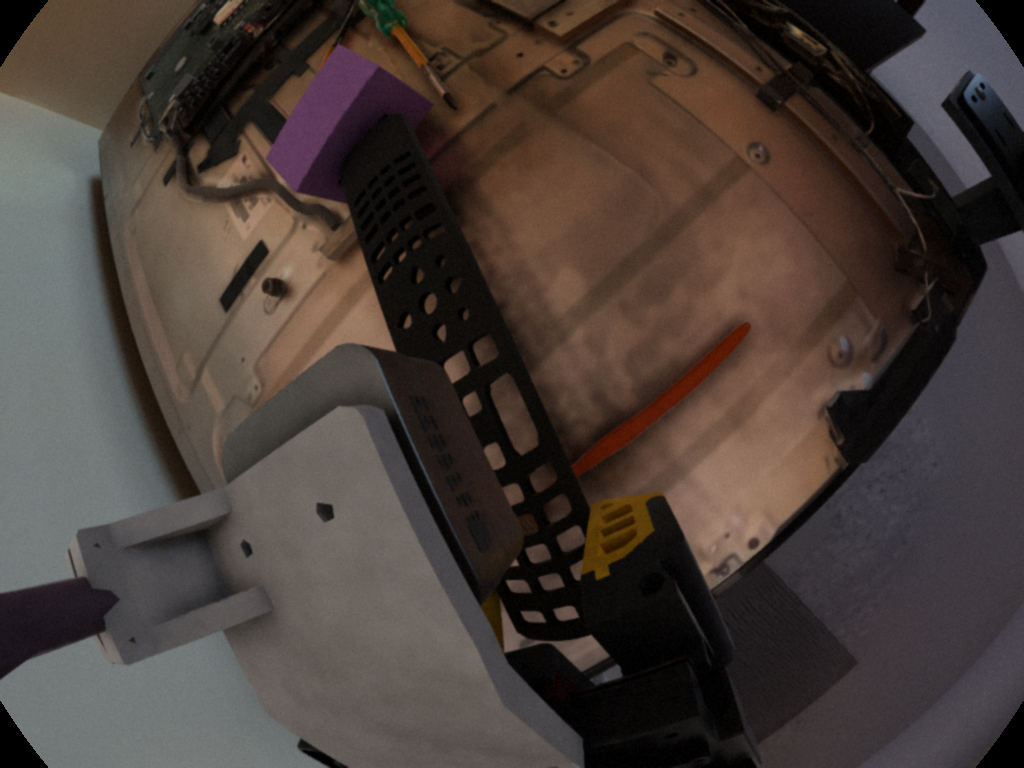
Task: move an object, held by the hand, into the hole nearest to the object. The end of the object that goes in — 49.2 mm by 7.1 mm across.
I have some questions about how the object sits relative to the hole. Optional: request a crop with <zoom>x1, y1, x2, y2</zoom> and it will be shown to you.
<zoom>230, 0, 740, 510</zoom>
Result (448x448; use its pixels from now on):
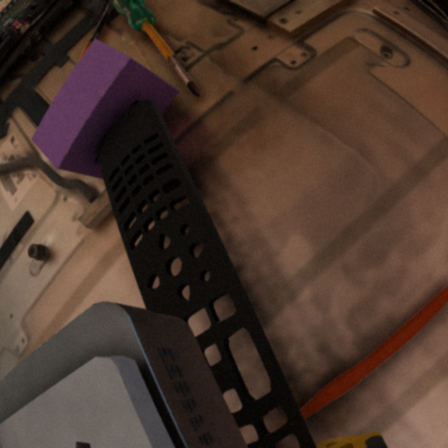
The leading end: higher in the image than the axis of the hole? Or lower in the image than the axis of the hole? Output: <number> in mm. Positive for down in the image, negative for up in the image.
-7.9
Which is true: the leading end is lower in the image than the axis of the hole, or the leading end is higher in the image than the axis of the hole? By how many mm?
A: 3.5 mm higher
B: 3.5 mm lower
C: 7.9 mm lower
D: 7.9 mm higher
D
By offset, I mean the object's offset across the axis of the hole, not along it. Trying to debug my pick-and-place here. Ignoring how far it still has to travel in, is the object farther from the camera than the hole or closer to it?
Closer
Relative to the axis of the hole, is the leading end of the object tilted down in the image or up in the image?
Up
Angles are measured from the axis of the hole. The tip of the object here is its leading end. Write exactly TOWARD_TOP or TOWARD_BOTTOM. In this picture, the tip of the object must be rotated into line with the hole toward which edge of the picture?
TOWARD_BOTTOM
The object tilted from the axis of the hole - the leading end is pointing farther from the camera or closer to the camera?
Farther
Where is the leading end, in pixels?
[121, 121]
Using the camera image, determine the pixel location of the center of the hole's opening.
[116, 132]
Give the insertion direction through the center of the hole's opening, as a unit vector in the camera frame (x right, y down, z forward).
[-0.69, -0.71, 0.13]
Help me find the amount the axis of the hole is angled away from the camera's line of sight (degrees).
45
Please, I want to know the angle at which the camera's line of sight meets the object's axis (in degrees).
40
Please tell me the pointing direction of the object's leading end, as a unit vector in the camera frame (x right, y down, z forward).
[-0.40, -0.89, 0.19]
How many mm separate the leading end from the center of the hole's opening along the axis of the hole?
3.4 mm
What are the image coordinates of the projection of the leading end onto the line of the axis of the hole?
[119, 135]
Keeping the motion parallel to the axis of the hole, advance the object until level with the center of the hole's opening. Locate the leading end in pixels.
[118, 118]
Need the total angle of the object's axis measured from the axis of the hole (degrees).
20
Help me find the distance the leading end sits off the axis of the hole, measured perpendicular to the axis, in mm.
10.9
